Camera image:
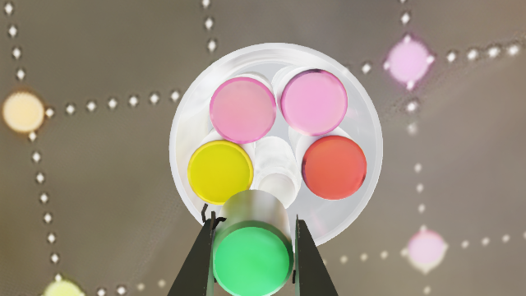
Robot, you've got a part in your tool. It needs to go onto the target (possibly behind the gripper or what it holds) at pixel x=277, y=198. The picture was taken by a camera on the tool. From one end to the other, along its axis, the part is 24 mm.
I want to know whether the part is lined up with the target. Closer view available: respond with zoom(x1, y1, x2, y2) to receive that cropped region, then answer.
zoom(200, 180, 310, 290)
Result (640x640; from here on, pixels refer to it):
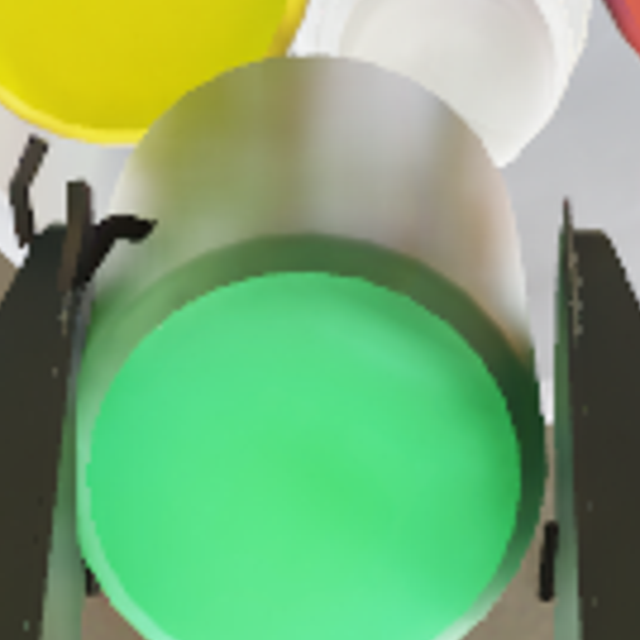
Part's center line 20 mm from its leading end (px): [304, 440]
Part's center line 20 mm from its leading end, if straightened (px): [306, 409]
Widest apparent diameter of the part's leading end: 412 px
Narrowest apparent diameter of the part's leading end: 390 px
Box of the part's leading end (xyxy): [106, 55, 515, 446]
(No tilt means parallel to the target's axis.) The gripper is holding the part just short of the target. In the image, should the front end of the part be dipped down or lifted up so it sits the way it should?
down
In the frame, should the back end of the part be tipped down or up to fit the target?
up
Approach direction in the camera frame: [-0.01, -0.15, 0.99]
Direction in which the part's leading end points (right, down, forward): [-0.01, -0.20, 0.98]
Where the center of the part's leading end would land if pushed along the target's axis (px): [313, 140]
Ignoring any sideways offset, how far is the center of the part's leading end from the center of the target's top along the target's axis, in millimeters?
Hard to tell when looking along the axis: roughly 5 to 22 mm. A side view would help.
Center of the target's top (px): [452, 107]
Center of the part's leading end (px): [310, 253]
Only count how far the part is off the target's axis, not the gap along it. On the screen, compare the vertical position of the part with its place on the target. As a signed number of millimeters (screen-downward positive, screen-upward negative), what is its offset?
+1.5 mm
